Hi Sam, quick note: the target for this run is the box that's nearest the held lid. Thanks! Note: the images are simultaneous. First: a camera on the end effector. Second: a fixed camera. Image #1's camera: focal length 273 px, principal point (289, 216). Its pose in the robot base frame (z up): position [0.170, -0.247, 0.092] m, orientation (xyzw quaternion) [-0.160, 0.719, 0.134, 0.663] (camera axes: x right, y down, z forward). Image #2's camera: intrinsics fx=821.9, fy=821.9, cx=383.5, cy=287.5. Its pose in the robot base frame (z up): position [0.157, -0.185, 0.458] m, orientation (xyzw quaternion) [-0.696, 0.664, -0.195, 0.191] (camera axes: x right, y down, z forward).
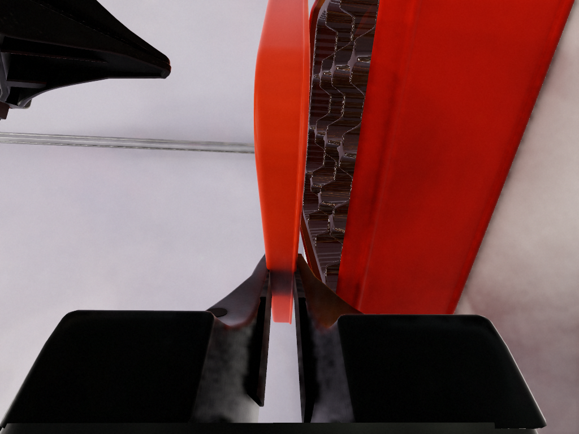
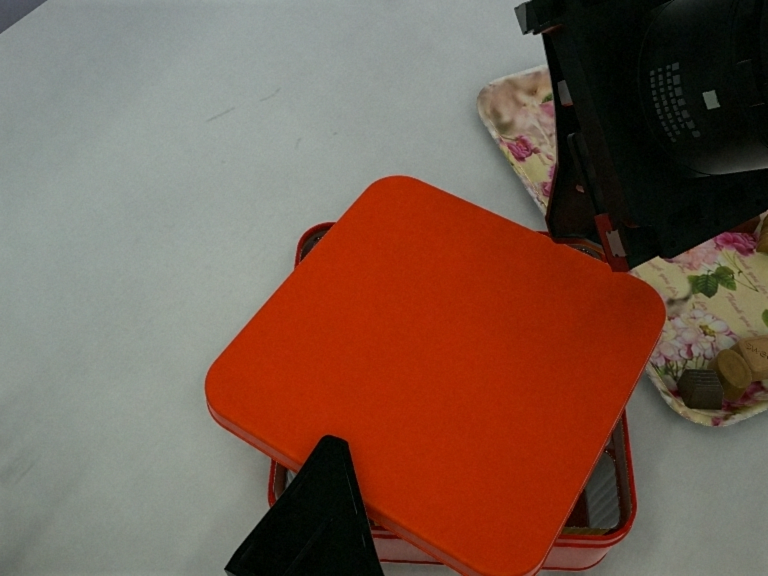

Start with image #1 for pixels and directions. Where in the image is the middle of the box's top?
(315, 139)
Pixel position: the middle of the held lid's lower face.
(297, 150)
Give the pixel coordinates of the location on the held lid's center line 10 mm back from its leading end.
(282, 149)
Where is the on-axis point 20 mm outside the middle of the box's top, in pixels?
(286, 138)
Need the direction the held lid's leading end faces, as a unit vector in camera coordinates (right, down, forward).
[1.00, 0.03, 0.00]
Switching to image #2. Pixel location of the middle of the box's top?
(452, 363)
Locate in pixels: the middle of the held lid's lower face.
(441, 355)
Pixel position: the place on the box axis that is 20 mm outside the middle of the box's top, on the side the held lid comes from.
(455, 346)
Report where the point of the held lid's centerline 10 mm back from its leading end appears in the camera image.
(442, 345)
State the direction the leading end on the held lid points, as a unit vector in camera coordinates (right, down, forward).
[0.00, 0.60, 0.80]
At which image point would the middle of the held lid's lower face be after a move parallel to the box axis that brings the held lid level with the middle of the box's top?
(439, 365)
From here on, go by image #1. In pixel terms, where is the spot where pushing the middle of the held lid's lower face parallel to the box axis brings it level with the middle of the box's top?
(315, 151)
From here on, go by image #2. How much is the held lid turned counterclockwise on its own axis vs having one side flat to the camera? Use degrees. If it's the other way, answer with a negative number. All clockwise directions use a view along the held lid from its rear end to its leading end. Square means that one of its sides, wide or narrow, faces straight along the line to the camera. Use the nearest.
-25
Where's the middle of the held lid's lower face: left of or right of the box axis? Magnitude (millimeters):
6.7 mm left
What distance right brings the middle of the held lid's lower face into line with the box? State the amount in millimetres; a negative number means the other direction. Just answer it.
6.7
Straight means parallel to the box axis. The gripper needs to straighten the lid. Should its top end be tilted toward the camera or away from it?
toward
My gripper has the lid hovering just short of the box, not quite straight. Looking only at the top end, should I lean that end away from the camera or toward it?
Toward the camera.
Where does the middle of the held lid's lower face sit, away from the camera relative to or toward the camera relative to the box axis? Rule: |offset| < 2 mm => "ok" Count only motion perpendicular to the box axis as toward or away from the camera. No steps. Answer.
Toward
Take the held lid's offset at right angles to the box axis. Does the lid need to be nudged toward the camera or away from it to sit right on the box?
Away from it
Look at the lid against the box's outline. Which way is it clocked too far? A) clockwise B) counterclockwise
A
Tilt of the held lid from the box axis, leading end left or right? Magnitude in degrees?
2° right
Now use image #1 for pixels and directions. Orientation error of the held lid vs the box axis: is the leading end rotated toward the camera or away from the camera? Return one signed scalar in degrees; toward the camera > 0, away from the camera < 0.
5
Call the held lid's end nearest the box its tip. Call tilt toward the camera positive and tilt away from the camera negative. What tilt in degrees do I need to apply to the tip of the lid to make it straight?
-5°
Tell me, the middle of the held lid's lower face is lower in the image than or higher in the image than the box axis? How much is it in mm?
7.3 mm lower
